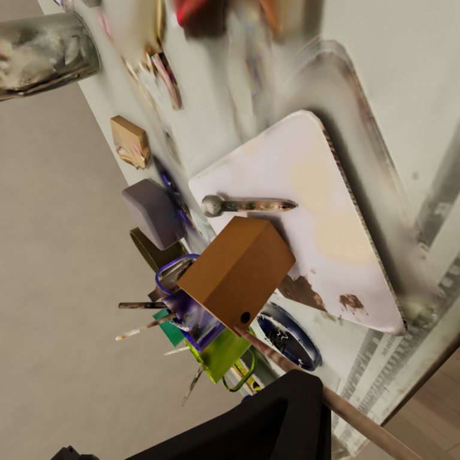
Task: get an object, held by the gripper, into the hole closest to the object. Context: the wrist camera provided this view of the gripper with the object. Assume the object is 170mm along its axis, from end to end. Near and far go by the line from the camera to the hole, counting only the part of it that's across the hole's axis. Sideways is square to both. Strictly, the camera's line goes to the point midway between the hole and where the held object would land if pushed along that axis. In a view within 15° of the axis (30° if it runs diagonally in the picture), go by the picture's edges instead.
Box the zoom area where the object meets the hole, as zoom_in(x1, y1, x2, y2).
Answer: zoom_in(190, 290, 290, 390)
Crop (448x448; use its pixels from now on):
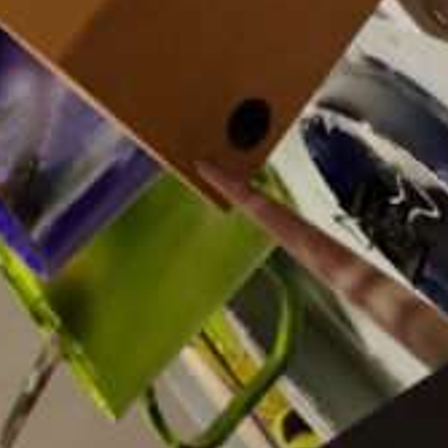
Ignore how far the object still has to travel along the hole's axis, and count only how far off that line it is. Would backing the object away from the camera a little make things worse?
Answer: No
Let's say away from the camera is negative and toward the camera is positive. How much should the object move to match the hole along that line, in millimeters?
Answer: -6 mm
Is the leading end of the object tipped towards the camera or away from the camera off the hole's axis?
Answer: Away
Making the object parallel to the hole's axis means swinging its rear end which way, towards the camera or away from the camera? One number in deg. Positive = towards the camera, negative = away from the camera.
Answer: -12
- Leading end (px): (200, 161)
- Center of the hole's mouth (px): (249, 124)
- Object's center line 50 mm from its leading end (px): (390, 306)
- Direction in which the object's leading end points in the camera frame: [-0.41, 0.00, 0.91]
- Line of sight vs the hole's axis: 44°
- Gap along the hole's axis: 2 mm
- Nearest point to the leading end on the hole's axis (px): (255, 128)
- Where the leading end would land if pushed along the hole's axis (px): (194, 156)
